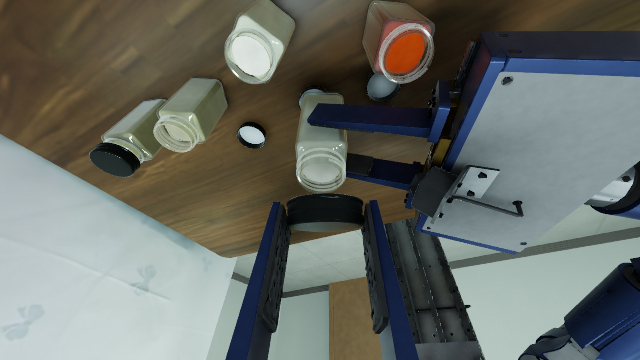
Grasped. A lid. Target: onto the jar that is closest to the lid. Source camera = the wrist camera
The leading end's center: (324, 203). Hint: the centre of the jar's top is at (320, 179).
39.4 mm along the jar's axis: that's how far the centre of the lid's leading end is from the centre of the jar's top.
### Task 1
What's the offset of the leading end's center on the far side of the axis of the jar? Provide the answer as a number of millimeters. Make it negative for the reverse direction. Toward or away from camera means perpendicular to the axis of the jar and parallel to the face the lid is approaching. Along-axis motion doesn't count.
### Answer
-22.4
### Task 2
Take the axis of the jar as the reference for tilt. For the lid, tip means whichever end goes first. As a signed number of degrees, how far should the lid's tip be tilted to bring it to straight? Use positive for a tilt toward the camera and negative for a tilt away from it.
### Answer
-23.0°
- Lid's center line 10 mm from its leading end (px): (325, 222)
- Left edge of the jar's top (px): (296, 178)
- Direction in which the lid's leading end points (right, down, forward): [-0.01, -0.94, 0.34]
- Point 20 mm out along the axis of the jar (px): (320, 200)
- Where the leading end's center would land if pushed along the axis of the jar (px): (325, 156)
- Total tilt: 23.1°
